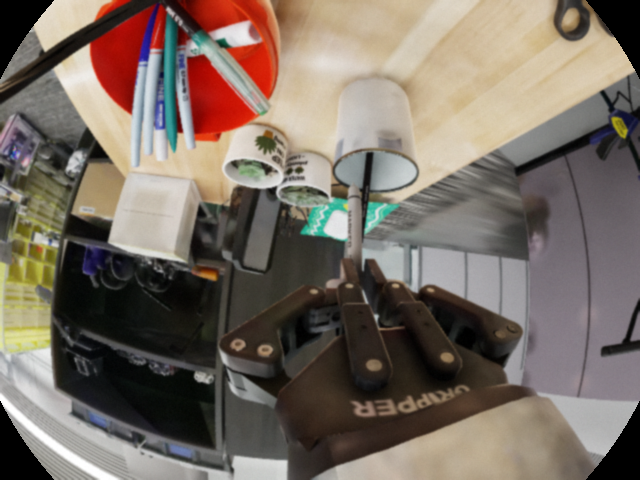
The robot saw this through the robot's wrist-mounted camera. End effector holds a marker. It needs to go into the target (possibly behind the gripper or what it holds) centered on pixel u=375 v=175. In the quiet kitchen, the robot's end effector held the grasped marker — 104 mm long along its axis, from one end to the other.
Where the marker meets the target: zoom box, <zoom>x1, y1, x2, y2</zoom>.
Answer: <zoom>200, 70, 450, 320</zoom>
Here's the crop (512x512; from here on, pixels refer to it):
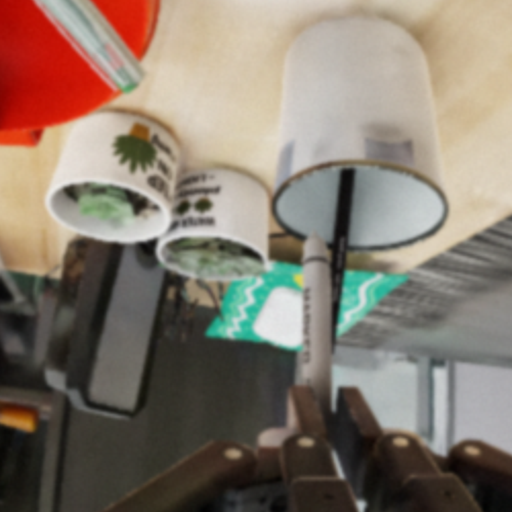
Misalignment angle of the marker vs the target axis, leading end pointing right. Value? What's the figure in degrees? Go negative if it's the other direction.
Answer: -4
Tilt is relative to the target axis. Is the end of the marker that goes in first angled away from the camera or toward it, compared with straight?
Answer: away
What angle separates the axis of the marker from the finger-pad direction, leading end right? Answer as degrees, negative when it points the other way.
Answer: 1
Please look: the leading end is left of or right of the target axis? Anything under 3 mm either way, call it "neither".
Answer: Left
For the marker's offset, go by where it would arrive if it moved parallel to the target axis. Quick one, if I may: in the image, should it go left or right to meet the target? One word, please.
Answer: right
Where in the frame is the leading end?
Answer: (314, 229)
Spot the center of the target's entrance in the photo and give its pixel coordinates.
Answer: (360, 215)
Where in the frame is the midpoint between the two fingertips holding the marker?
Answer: (322, 408)
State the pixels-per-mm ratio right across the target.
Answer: 2.4
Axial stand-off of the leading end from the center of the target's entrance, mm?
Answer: 9.2 mm
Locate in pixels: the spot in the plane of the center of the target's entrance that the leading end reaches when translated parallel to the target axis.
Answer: (314, 209)
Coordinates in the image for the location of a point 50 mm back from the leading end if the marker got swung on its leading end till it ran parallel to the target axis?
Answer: (308, 349)
